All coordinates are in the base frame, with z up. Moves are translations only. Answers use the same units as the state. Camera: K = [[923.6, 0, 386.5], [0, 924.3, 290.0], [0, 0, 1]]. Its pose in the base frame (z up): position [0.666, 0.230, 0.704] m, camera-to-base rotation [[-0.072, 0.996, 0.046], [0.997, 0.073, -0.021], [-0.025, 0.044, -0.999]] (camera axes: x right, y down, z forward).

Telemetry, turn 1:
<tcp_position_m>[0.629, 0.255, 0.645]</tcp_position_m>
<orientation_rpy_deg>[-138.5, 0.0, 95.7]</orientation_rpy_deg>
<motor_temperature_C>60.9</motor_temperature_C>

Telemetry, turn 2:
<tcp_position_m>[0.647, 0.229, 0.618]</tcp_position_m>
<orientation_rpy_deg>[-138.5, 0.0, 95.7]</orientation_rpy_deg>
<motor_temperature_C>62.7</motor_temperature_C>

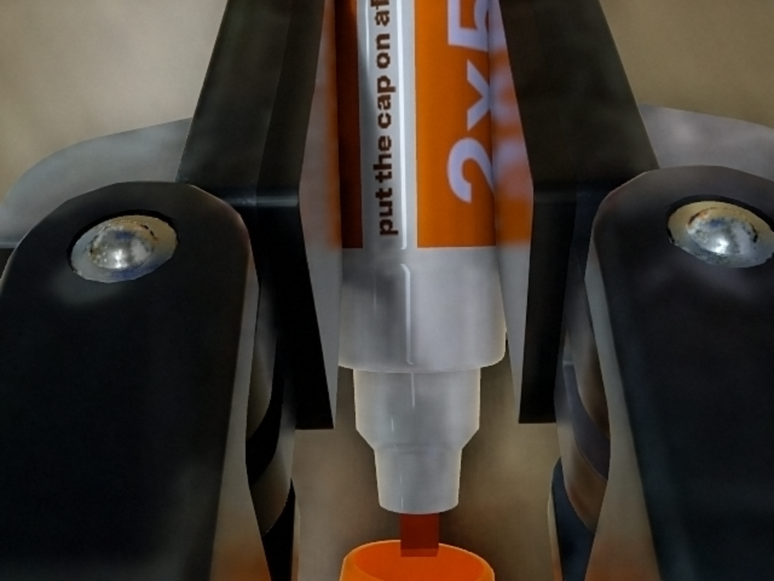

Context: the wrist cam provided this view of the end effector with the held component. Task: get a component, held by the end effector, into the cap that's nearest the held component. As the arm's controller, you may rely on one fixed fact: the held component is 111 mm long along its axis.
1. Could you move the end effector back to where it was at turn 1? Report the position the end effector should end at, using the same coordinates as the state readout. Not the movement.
[0.629, 0.255, 0.645]
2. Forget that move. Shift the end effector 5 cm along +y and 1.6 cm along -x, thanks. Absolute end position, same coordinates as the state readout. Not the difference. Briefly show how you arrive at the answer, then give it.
Now at [0.647, 0.229, 0.618]
Move by [-0.016, 0.050, 0.000]
x: 0.647 - 0.016 = 0.631
y: 0.229 + 0.050 = 0.279
z: 0.618 + 0.000 = 0.618
Final answer: [0.631, 0.279, 0.618]
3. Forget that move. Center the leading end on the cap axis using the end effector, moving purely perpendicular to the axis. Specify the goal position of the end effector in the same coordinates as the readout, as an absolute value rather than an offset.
[0.647, 0.229, 0.613]
